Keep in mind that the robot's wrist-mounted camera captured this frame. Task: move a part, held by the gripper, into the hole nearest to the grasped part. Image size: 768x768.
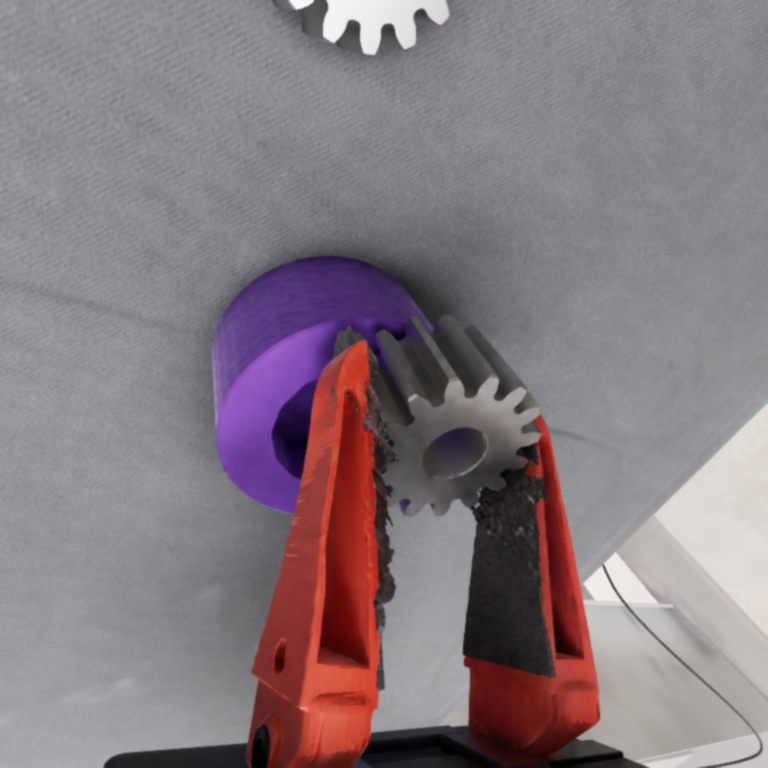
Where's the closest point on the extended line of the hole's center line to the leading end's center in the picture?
(354, 446)
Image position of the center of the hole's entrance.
(349, 431)
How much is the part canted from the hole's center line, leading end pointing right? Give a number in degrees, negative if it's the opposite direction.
1
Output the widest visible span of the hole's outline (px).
155 px
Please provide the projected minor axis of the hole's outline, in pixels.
111 px
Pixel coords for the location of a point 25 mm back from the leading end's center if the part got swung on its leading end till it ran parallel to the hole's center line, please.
(456, 451)
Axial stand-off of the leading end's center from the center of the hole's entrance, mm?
6.4 mm
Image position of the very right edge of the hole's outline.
(419, 399)
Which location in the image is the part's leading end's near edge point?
(394, 321)
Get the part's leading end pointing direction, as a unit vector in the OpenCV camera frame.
[-0.27, -0.59, 0.76]
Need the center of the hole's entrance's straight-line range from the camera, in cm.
14.5 cm
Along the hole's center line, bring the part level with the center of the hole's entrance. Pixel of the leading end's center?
(410, 372)
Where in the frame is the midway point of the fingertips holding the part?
(441, 385)
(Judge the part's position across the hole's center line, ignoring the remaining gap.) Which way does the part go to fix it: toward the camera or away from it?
Away from the camera, 10.4 mm.
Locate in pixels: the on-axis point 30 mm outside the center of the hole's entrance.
(379, 513)
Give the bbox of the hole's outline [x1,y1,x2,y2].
[272, 367, 420, 485]
